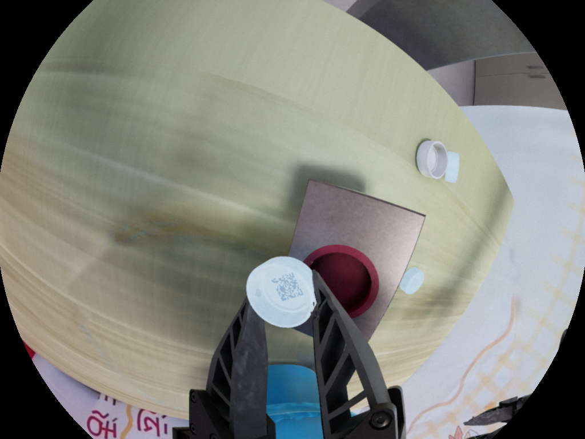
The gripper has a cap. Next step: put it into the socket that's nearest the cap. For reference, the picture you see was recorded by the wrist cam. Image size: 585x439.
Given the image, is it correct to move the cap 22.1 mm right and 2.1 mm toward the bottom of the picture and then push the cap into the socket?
Yes. It's already straight, so go ahead.
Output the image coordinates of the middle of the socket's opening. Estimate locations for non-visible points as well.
(336, 285)
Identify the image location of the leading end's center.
(287, 286)
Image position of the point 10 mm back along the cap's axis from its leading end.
(279, 295)
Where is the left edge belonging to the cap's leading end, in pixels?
(259, 281)
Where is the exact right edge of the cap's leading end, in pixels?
(320, 291)
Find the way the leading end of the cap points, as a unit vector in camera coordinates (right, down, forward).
[0.35, -0.11, 0.93]
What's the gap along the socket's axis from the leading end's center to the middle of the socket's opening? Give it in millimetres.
13.6 mm
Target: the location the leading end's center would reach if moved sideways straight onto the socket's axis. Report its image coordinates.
(332, 296)
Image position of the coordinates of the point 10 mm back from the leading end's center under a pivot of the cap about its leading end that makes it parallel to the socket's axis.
(279, 295)
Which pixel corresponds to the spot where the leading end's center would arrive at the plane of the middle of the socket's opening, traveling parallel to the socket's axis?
(297, 277)
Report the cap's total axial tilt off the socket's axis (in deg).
1°
